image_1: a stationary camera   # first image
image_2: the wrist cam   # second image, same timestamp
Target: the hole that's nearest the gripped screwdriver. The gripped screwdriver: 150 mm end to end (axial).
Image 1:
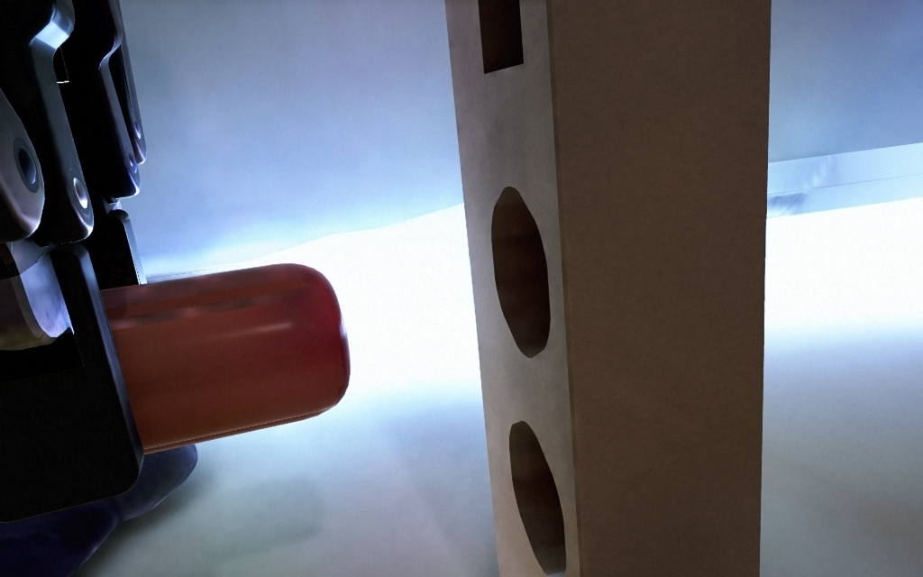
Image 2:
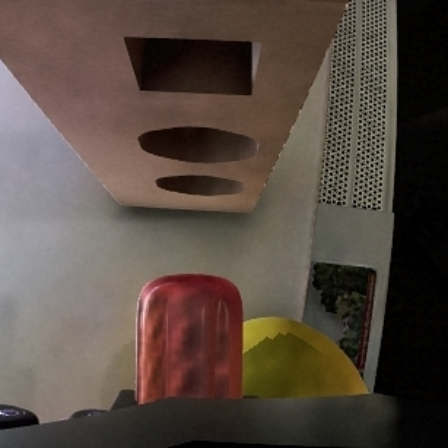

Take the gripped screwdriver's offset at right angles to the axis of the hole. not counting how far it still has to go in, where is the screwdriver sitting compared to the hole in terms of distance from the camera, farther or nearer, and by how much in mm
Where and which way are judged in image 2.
farther, 6.1 mm

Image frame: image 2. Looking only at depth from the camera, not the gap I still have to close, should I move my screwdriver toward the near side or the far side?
Toward the near side.

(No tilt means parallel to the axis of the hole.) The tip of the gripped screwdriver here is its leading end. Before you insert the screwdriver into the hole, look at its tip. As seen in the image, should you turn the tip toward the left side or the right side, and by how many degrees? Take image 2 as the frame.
The right side, 3 degrees

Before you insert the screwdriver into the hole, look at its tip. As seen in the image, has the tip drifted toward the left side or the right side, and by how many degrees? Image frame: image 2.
The left side, 3 degrees

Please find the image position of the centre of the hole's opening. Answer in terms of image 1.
(517, 273)

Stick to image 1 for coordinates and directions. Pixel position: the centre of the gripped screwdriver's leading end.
(346, 331)

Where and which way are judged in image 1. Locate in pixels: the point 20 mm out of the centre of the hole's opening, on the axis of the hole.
(418, 289)

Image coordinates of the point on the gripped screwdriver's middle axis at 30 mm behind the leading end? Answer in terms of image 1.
(176, 363)

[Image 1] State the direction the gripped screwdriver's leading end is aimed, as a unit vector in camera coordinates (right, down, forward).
[0.95, -0.17, 0.28]

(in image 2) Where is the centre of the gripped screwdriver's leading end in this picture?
(190, 274)

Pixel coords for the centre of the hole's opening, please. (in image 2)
(198, 146)

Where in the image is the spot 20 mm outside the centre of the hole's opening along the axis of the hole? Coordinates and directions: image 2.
(193, 218)

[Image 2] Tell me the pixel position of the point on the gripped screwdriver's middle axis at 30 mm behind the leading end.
(189, 382)

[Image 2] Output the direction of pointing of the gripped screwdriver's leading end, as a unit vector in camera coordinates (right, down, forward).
[0.01, -0.94, 0.35]

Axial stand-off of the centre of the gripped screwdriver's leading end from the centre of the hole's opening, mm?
34.4 mm

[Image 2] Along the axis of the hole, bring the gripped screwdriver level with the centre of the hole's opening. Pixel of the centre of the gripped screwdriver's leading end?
(198, 153)

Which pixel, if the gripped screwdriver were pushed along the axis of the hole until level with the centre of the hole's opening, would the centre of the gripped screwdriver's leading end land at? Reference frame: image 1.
(519, 302)

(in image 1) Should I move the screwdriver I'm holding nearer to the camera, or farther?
I should move it nearer.

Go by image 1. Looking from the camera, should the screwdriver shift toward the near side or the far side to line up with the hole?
Near side
